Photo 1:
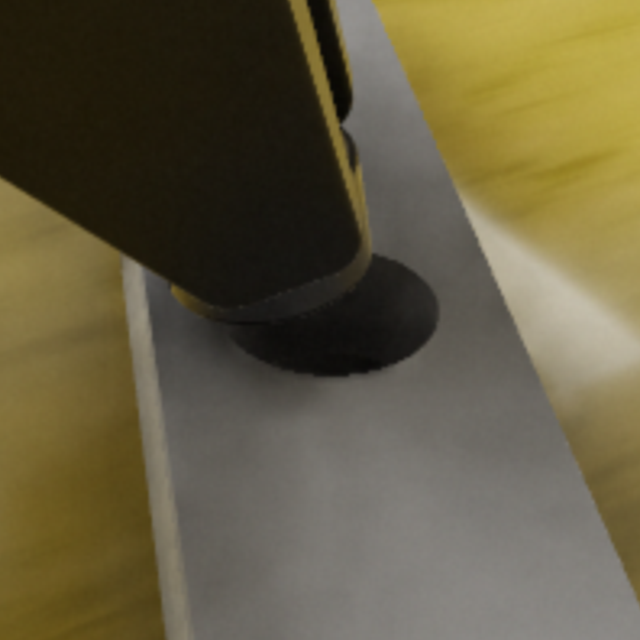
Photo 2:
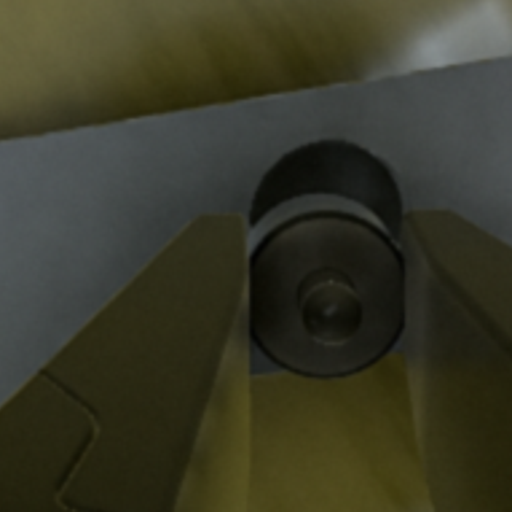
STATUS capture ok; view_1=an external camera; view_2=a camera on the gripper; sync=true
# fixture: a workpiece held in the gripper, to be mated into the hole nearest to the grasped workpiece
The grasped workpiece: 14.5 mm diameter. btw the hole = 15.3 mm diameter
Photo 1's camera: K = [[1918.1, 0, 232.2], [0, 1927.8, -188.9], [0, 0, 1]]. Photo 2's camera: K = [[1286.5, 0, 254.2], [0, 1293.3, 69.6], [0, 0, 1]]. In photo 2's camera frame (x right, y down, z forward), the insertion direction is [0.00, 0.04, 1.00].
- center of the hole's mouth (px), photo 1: (329, 308)
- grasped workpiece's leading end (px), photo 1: (270, 265)
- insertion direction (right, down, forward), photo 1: [0.02, 0.94, 0.34]
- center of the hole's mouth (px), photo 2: (331, 223)
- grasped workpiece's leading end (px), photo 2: (318, 271)
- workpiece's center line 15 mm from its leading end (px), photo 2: (333, 318)
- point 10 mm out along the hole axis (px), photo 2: (338, 232)
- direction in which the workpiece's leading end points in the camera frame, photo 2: [-0.03, -0.09, 1.00]
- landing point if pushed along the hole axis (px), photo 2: (317, 268)
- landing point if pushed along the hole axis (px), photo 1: (270, 296)
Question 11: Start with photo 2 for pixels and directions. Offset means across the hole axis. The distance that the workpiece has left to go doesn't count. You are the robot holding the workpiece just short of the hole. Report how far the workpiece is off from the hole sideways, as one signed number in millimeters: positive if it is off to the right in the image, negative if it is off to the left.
-1 mm
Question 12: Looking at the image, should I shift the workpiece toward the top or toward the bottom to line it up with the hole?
Shift it toward the top of the image.
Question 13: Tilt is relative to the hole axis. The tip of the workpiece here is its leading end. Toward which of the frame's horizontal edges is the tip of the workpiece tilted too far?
Toward the top edge
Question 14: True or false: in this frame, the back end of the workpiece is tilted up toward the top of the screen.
False
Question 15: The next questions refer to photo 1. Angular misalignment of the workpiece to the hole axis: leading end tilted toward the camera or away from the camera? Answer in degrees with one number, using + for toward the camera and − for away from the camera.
-1.5
